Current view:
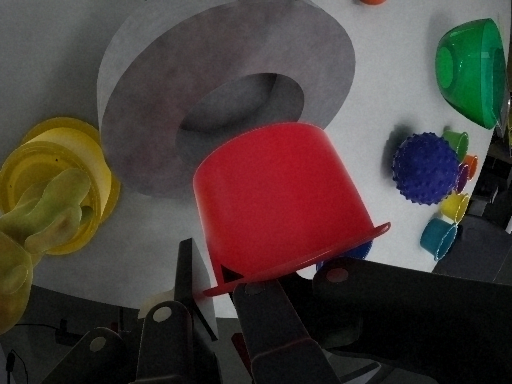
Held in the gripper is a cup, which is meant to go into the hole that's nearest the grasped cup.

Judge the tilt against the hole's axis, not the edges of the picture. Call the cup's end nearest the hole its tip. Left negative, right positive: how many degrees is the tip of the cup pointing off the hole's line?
7°

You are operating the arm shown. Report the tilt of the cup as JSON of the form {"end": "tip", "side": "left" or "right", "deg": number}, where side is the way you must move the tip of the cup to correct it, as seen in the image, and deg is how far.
{"end": "tip", "side": "left", "deg": 7}
